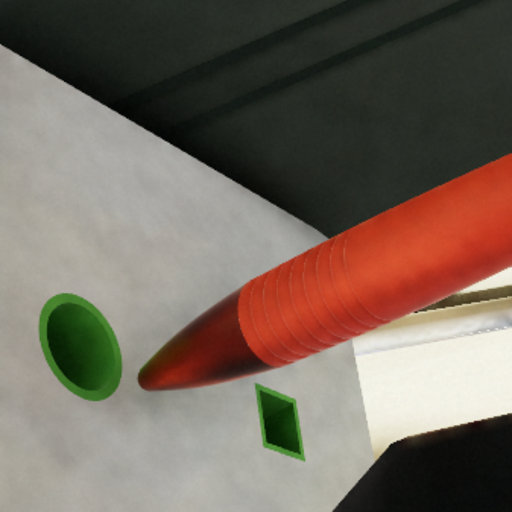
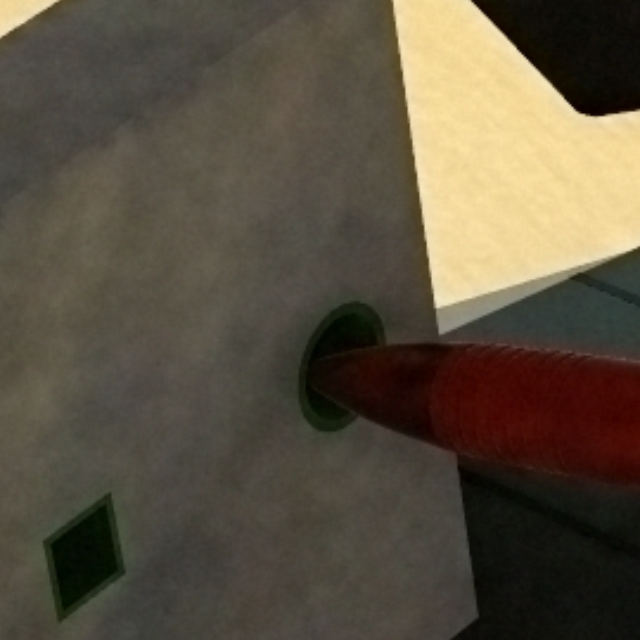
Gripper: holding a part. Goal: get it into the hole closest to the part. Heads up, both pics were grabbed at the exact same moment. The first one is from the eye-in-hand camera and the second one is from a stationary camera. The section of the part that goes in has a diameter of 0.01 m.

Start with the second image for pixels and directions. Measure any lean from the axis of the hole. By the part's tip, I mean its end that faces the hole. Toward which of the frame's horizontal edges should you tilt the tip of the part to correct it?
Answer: Toward the top edge
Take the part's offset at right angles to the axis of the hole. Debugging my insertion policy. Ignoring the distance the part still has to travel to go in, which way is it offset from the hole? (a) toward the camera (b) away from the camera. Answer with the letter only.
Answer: a
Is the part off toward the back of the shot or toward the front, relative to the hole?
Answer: Toward the front
